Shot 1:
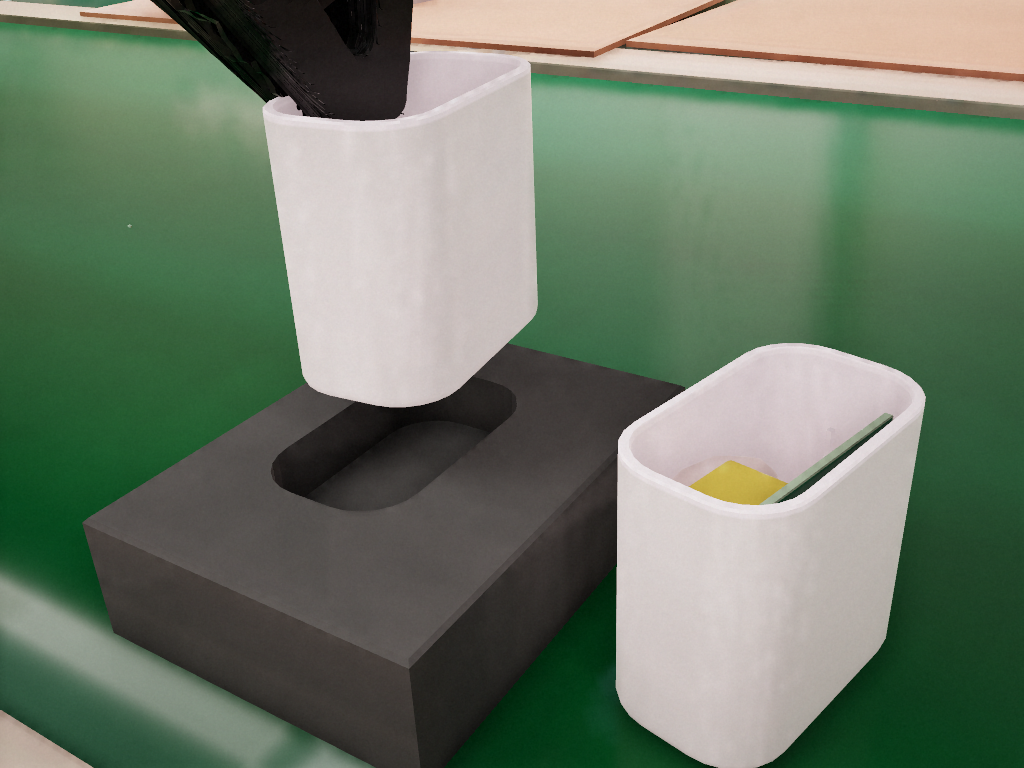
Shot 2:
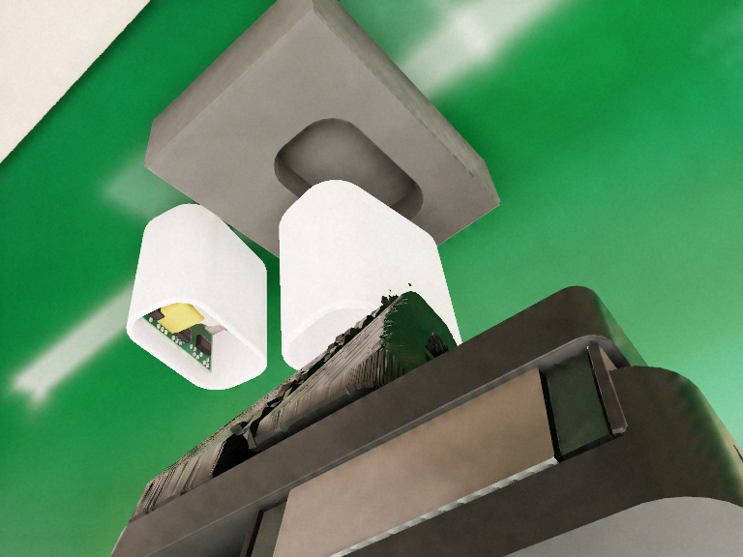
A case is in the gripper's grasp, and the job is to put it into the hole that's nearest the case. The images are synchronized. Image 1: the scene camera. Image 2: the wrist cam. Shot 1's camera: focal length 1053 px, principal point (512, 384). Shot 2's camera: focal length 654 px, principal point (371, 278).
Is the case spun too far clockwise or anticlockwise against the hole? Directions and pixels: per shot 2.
anticlockwise
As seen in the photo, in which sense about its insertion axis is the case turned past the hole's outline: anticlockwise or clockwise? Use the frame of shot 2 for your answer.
anticlockwise
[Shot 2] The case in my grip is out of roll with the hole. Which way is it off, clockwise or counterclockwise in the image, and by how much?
Counterclockwise, by 7°.
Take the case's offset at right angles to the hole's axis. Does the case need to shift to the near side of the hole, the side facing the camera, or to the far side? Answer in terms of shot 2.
near
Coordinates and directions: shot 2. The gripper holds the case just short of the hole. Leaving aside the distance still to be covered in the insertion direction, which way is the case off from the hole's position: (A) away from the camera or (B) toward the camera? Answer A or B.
A
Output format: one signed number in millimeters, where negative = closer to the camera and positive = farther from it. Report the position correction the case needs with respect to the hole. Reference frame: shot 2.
-6.2
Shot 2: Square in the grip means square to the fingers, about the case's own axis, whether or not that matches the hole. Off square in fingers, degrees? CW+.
-8°
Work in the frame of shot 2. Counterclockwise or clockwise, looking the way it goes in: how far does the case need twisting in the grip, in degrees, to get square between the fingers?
clockwise, 8 degrees
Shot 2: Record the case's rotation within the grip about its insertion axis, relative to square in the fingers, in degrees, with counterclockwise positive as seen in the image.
+8°
